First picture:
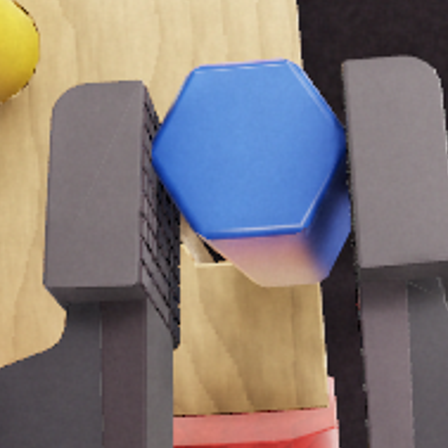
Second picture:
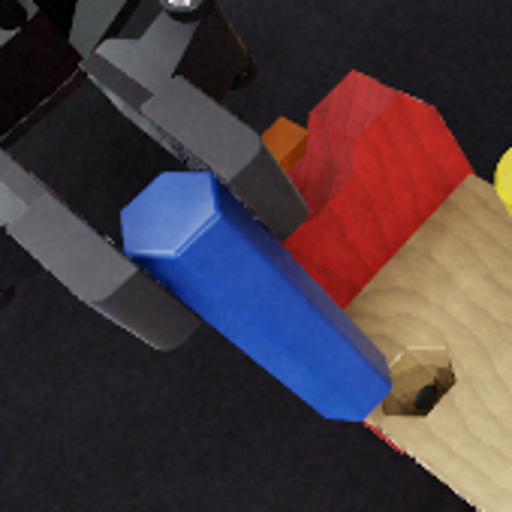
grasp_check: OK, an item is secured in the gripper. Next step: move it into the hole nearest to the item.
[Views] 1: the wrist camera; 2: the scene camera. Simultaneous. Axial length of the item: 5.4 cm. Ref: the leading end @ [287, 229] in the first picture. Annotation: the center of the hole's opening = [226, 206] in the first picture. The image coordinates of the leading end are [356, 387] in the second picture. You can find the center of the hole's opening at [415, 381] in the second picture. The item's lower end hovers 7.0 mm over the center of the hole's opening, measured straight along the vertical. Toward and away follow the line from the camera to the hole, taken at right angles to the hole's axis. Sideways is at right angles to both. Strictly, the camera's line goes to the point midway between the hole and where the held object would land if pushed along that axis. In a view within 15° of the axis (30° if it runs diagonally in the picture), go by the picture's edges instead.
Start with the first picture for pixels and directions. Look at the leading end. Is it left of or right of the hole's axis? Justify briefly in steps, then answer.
Leading end at [287, 229], hole at [226, 206]
Gap along the axis ≈ 7.0 mm
Pushed straight in, it lands at [289, 232]
Its miss has a component of 62.4 px right
Scale that way ≈ 7.26 px/mm
Offset = 62.4 / 7.26 = 8.6 mm
Answer: Right

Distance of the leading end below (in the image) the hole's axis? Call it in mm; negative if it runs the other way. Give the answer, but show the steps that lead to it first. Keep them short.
Leading end at [287, 229], hole at [226, 206]
Gap along the axis ≈ 7.0 mm
Pushed straight in, it lands at [289, 232]
Its miss has a component of 25.7 px down in the image
Scale that way ≈ 7.18 px/mm
Offset = 25.7 / 7.18 = 3.6 mm
Answer: 3.6

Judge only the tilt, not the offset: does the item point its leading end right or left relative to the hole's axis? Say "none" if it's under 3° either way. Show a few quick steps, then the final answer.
Leading end at [287, 229]
50 mm back along its center line: [251, 155]
If it were straight, that would be at [267, 199]
The difference has a component of 16.5 px left
At about 11.85 px/mm, that's 16.5 / 11.85 = 1.4 mm
Its rear end leans asin(1.4 / 50) = 2° that way, so its leading end points right
Answer: none
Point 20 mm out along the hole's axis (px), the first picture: [211, 194]
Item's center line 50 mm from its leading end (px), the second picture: [186, 228]
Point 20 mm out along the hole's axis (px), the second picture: [362, 329]
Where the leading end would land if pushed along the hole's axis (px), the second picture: [374, 403]

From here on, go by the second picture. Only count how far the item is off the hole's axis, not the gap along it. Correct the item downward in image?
No

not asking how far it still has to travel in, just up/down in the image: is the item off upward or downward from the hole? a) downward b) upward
a
